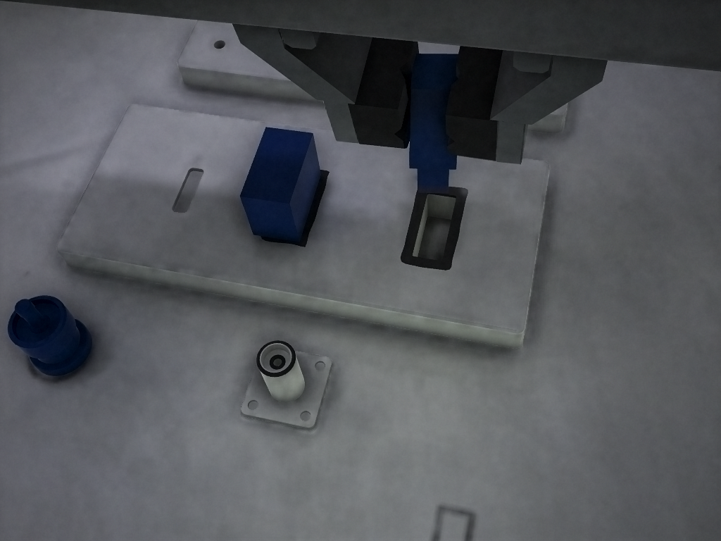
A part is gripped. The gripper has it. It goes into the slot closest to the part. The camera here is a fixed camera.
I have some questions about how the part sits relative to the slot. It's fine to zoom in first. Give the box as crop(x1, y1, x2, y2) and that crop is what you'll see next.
crop(290, 30, 620, 360)
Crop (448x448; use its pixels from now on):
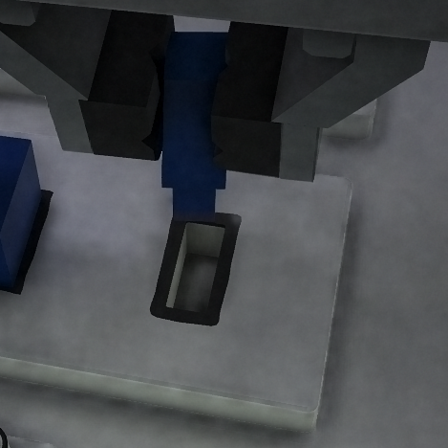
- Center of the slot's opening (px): (196, 264)
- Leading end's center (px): (196, 176)
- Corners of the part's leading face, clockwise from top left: (178, 133), (218, 134), (214, 221), (173, 220)
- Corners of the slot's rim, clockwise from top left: (186, 218), (226, 224), (206, 314), (164, 307)
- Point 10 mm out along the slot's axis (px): (196, 231)
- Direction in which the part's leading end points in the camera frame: [0.08, 0.54, 0.84]
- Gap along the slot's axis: 22.6 mm
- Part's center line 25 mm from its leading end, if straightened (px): (197, 63)
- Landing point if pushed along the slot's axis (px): (195, 256)
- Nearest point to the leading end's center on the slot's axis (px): (197, 185)

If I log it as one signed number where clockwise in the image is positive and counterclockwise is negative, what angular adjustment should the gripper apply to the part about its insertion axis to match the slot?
8.5°

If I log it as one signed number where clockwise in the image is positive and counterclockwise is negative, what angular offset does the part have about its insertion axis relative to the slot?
-8.5°

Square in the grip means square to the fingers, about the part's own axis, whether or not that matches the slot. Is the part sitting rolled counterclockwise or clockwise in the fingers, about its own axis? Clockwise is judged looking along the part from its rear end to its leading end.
Counterclockwise

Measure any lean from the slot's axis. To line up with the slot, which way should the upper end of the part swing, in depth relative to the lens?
Toward the lens

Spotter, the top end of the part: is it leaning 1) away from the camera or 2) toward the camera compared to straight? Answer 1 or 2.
1

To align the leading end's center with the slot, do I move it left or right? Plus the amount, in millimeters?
Right, 0.1 mm

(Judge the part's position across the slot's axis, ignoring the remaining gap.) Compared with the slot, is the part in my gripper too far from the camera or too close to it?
It's too far from the camera.
